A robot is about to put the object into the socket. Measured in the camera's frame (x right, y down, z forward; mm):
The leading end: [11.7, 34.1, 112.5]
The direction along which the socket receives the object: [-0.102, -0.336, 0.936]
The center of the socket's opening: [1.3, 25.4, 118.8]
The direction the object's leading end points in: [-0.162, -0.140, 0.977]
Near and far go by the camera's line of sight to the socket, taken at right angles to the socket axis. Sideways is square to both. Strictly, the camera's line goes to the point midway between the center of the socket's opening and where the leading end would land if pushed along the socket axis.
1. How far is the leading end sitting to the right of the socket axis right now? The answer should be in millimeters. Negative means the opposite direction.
+7.7
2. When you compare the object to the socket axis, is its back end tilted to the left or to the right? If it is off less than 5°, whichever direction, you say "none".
Right
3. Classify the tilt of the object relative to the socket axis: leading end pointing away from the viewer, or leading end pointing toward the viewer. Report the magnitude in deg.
Away, 10°
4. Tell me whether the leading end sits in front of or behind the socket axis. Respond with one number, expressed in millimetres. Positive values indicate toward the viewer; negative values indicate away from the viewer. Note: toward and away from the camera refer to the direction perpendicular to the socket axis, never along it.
-8.2
